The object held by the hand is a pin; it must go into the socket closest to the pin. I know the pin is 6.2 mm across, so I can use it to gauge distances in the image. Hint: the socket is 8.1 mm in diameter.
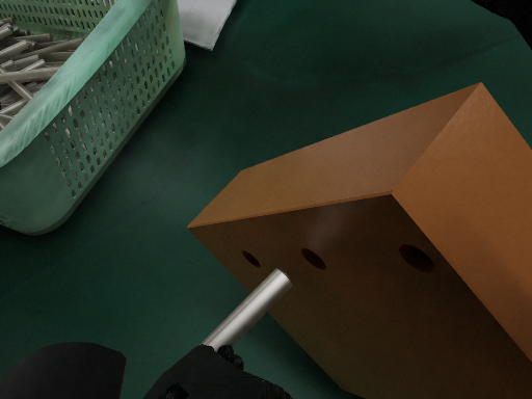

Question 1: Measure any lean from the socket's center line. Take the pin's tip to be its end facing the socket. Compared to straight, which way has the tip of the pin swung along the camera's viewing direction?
Toward the camera
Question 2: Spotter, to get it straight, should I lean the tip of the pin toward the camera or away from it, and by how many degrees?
Away from the camera, 10°
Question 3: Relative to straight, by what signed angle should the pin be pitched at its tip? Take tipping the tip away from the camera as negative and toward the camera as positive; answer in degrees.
-10°
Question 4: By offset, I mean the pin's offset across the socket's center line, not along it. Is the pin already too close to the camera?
No
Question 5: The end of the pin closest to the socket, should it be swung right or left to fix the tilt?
It should be swung left.
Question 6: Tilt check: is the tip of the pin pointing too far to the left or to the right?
right
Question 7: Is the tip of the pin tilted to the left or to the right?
The tip is tilted to the right.
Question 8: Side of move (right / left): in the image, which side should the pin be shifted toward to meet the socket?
Right
